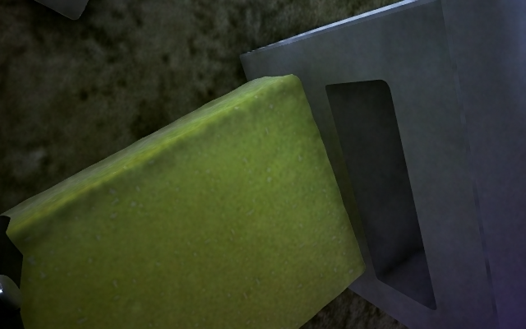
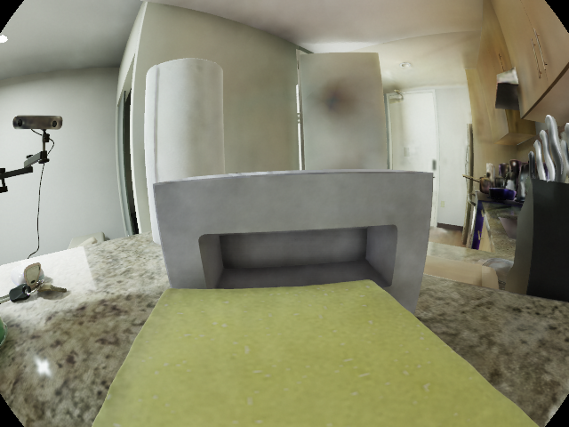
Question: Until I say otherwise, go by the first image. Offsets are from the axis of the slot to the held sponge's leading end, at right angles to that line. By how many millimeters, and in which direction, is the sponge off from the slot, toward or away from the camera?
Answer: 4.0 mm away from the camera

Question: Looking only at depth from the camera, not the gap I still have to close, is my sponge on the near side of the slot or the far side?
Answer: It's on the far side.

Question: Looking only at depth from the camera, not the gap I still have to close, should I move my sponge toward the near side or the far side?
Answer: Toward the near side.

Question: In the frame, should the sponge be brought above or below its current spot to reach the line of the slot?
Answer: Below

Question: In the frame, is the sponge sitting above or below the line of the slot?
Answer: Above

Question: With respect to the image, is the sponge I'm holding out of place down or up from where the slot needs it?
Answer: up

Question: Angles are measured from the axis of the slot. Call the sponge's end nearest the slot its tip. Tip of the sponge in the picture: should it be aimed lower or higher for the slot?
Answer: lower

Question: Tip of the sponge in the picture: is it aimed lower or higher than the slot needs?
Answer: higher

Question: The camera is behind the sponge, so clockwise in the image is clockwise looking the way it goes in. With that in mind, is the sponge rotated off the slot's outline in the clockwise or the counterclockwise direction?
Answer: It's rotated off in the clockwise direction.

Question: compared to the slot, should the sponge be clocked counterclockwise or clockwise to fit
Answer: counterclockwise

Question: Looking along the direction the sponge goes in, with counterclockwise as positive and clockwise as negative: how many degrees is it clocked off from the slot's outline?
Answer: -3°
